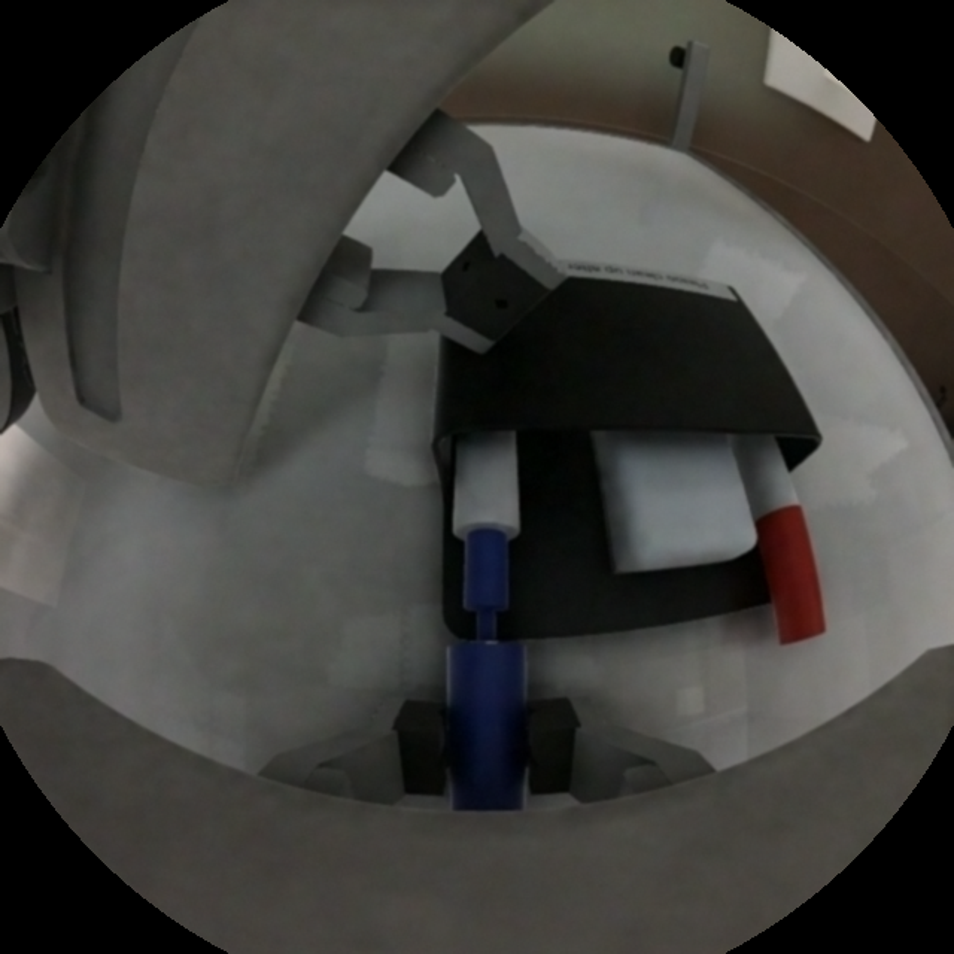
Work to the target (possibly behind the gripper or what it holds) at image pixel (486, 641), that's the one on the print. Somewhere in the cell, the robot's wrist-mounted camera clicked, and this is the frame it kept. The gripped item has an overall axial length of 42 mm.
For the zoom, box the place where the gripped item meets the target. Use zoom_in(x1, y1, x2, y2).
zoom_in(400, 620, 550, 770)
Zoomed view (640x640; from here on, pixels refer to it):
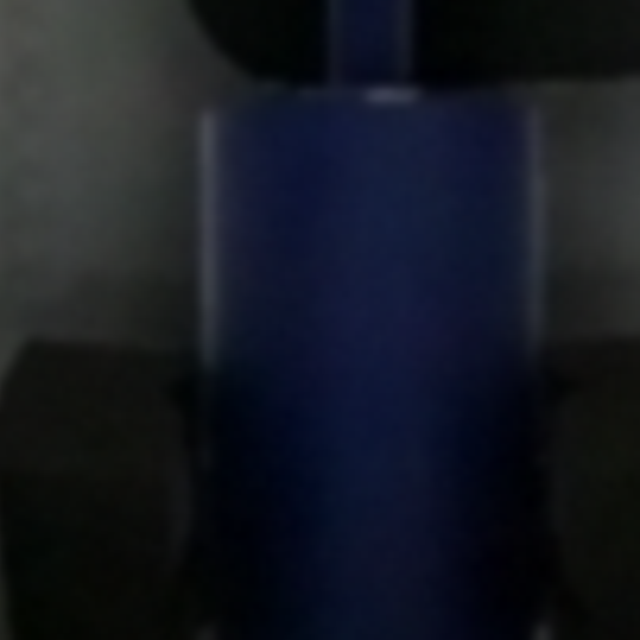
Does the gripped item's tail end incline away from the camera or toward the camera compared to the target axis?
toward
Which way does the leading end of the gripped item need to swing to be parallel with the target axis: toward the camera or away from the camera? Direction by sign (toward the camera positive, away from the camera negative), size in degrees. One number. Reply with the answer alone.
5
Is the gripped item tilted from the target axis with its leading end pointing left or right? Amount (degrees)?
0°
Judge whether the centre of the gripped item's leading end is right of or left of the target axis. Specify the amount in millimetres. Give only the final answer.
right, 0.2 mm
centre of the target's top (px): (367, 91)
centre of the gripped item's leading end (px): (370, 117)
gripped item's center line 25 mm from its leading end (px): (374, 543)
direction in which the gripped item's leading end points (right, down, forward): [0.00, -0.84, 0.54]
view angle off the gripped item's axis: 84°
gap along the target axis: 1.6 mm
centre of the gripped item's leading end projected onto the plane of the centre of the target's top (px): (370, 91)
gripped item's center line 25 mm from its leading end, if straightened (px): (374, 535)
